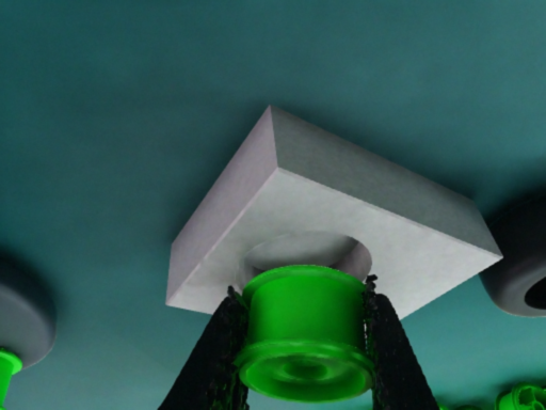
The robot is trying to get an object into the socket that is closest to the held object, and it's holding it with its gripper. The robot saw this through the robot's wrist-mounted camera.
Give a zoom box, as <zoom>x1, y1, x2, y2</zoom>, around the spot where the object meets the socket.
<zoom>150, 130, 430, 410</zoom>
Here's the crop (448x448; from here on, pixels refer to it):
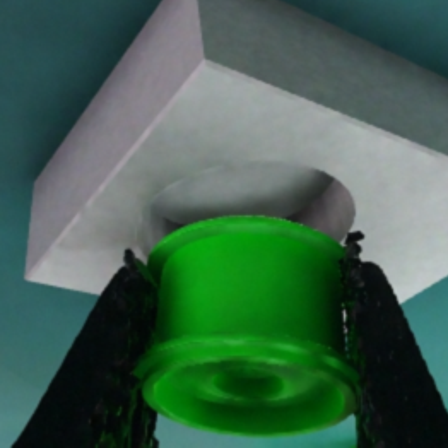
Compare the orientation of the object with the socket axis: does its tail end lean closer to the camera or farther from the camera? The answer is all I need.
closer
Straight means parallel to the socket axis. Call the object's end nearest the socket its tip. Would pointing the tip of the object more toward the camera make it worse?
No
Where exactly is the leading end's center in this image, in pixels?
[250, 268]
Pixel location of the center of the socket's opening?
[245, 228]
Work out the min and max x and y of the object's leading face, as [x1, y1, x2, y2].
[148, 208, 355, 315]
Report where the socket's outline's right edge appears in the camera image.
[355, 213]
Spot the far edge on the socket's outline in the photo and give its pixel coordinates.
[253, 280]
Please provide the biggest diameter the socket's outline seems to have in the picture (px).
221 px
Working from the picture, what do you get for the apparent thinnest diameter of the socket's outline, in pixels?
119 px
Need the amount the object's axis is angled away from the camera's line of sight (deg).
60°
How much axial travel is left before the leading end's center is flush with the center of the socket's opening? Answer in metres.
0.008 m
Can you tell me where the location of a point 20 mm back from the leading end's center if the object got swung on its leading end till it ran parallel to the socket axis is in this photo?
[268, 390]
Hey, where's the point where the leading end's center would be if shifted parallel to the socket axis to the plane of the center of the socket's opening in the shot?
[244, 228]
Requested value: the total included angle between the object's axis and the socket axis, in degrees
9°
